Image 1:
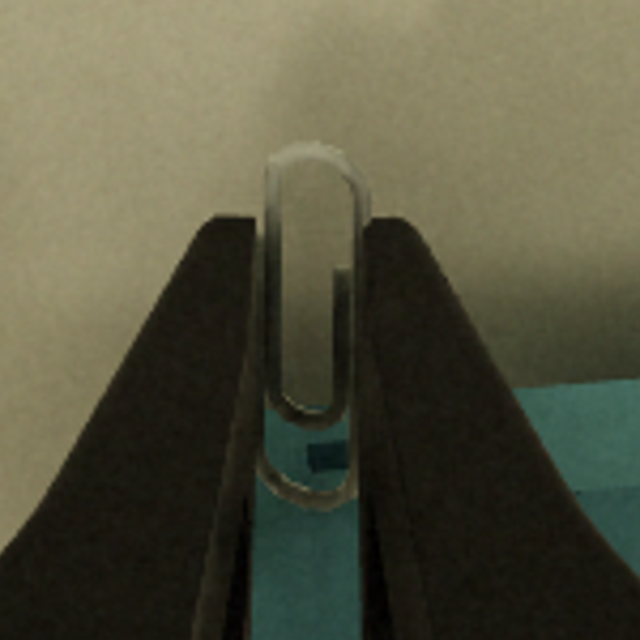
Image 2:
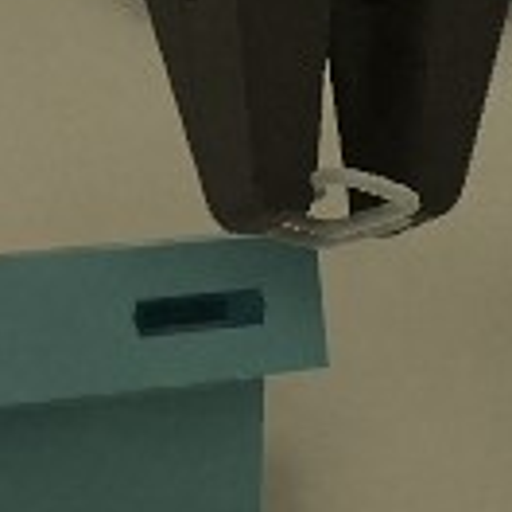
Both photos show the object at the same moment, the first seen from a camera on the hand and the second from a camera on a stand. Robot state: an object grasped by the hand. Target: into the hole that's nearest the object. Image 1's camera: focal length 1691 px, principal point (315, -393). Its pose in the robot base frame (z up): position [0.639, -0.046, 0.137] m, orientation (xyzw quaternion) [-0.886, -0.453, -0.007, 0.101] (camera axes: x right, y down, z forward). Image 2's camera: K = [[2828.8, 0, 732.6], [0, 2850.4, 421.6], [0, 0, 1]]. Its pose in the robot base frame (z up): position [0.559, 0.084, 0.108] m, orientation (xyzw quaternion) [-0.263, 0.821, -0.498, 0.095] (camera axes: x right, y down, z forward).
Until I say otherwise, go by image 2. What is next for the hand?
Tilt the object's tail end 5° toward the bottom of the picture, pivoting on its leading end. Turn it 24° anticlockwise, as seen from its tail end. Move the object 0.5 cm to the left and 0.6 cm toward the bottom of the picture. Then push it straight in.
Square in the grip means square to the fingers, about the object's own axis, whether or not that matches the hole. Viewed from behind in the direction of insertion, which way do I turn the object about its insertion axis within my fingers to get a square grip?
Anticlockwise
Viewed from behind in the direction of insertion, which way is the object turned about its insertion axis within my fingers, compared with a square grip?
Clockwise
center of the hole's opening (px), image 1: (374, 452)
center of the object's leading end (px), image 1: (305, 505)
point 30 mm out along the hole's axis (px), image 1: (378, 70)
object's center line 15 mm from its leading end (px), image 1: (306, 327)
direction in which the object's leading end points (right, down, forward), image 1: [-0.01, 0.93, 0.35]
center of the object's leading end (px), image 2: (269, 230)
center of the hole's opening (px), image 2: (200, 312)
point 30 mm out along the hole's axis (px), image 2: (319, 325)
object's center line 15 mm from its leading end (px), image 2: (328, 210)
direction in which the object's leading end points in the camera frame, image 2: [-0.41, 0.03, 0.91]
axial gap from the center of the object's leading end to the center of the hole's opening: 0.1 cm
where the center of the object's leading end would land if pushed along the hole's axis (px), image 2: (265, 230)
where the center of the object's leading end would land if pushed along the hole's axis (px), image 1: (305, 520)
